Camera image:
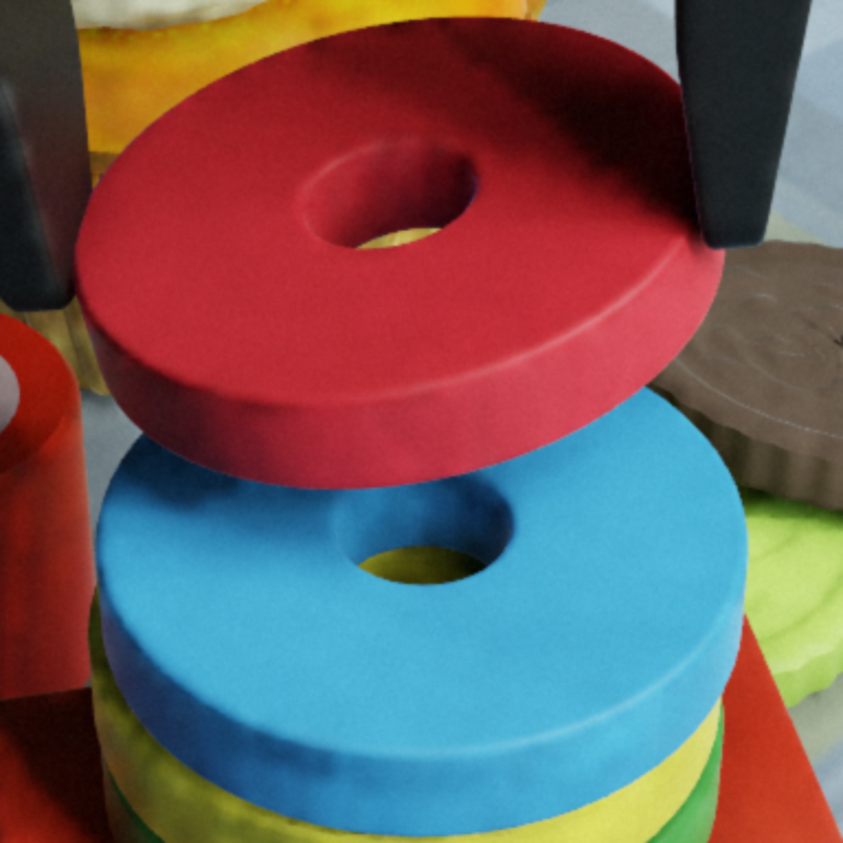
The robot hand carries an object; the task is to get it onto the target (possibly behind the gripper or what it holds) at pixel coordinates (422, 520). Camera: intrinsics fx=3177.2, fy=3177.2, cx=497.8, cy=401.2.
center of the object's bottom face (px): (409, 283)
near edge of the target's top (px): (422, 754)
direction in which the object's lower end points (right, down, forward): [0.17, 0.77, 0.62]
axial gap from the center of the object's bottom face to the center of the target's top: 10 mm
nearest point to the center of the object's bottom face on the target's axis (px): (423, 410)
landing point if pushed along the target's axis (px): (409, 392)

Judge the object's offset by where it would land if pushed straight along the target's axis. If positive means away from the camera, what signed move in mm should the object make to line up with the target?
-14 mm

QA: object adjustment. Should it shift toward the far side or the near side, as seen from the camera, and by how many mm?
Near side, 14 mm
